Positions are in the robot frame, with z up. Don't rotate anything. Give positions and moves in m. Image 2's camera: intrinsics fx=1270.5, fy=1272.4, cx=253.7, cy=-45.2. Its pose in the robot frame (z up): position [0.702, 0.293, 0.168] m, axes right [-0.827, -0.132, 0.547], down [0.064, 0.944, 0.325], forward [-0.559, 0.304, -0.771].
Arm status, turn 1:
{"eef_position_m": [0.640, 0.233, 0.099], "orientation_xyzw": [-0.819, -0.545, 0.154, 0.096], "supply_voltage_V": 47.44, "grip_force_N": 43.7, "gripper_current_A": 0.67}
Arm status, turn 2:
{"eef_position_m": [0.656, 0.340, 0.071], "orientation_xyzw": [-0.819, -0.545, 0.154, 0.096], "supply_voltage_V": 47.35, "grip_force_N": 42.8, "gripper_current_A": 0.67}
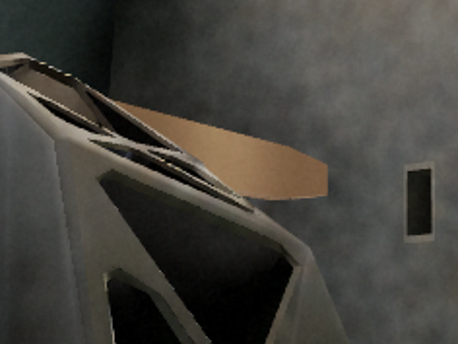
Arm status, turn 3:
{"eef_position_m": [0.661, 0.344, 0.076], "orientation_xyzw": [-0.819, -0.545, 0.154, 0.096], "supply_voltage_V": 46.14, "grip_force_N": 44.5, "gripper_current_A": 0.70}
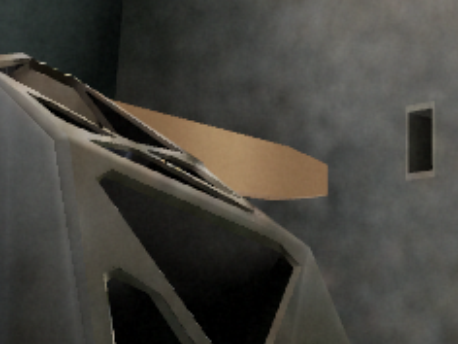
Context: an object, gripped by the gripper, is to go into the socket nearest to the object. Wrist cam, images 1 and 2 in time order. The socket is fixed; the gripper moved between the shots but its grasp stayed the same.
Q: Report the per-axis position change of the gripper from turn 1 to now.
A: [0.021, 0.111, -0.023]
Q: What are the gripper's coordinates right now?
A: [0.661, 0.344, 0.076]
